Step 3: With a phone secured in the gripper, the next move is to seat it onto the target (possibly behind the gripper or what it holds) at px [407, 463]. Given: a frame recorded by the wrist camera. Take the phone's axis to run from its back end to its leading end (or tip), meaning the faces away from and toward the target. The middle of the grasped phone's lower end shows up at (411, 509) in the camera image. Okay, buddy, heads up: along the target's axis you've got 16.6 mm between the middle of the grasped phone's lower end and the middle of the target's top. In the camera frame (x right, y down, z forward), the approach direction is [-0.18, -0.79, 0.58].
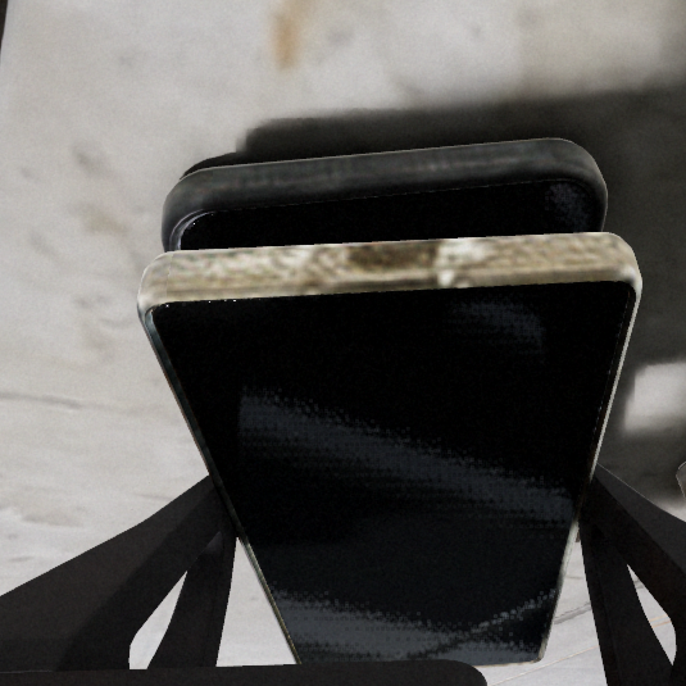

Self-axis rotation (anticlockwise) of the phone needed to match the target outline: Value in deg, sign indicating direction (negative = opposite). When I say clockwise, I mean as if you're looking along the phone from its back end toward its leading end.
-1

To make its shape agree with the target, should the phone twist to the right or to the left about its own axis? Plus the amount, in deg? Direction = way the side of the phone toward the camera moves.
1° right

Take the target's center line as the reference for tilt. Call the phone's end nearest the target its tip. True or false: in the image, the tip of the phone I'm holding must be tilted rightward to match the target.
False

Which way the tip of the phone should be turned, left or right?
It should be turned to the left.

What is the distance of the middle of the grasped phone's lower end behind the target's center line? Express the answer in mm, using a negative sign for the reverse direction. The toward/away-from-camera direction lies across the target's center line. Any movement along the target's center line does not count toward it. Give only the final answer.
-4.8

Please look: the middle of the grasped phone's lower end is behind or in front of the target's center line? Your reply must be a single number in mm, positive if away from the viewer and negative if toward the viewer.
-4.8

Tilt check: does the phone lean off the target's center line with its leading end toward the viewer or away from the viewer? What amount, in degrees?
0°
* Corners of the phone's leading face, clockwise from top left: (139, 247), (633, 225), (538, 631), (303, 648)
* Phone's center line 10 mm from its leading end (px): (413, 547)
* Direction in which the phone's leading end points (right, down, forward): [-0.08, -0.80, 0.59]
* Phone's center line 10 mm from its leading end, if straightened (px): (417, 546)
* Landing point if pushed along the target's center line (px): (402, 453)
